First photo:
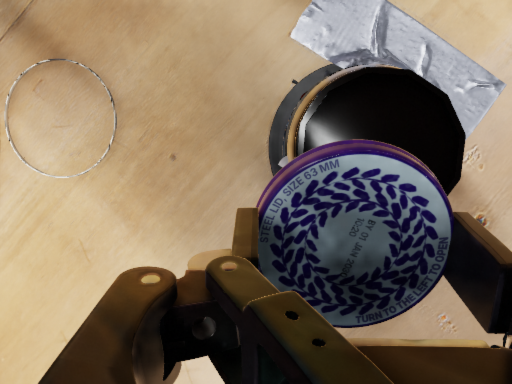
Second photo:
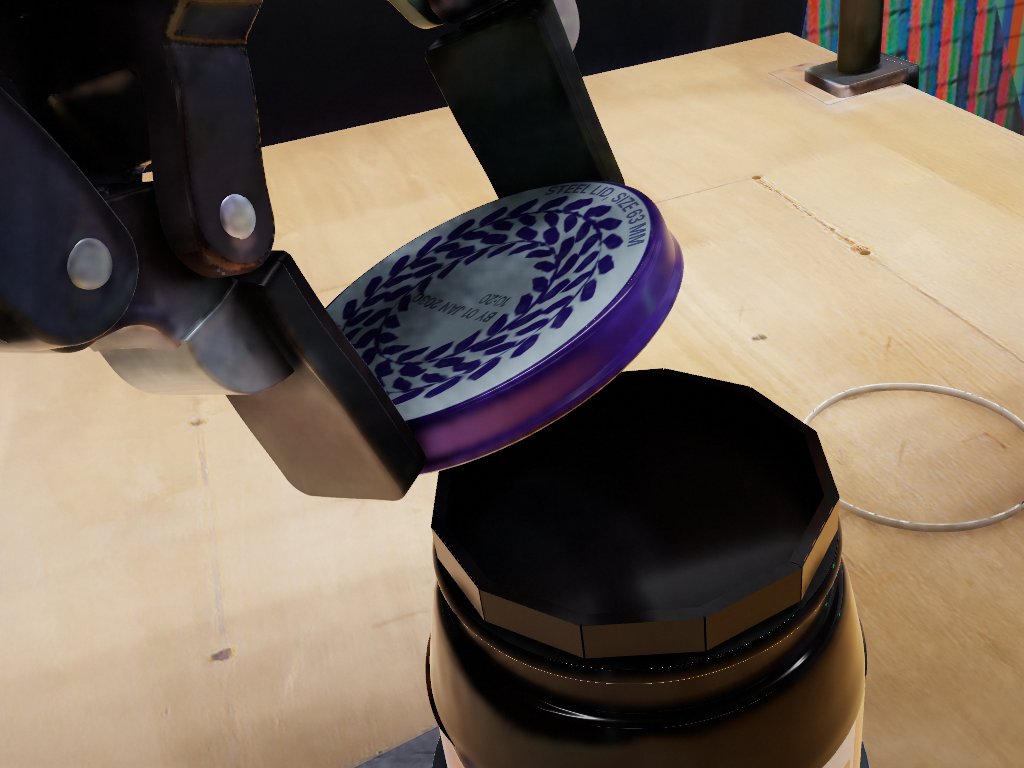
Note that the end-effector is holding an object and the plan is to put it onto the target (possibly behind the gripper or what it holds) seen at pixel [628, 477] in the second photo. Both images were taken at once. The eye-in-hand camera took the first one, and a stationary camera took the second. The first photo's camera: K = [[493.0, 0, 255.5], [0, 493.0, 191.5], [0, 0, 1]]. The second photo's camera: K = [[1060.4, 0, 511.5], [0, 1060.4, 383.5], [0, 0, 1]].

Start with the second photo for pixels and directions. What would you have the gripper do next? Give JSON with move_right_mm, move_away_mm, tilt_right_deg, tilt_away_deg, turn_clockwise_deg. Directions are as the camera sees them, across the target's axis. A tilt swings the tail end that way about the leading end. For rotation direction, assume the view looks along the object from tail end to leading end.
{"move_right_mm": 19.3, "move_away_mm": -23.1, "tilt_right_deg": 18, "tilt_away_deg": -1, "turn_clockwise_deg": 0}
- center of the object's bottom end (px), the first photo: x=349, y=234
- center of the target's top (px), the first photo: x=379, y=150
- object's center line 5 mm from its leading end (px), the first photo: x=352, y=241
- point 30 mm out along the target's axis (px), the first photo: x=390, y=152
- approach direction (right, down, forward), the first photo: [0.13, -0.10, 0.99]
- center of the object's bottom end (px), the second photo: x=484, y=334
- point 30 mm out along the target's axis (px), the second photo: x=614, y=300
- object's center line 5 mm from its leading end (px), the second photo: x=471, y=309
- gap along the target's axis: 13.7 mm
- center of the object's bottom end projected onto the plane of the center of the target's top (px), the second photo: x=495, y=405
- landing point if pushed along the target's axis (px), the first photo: x=347, y=227
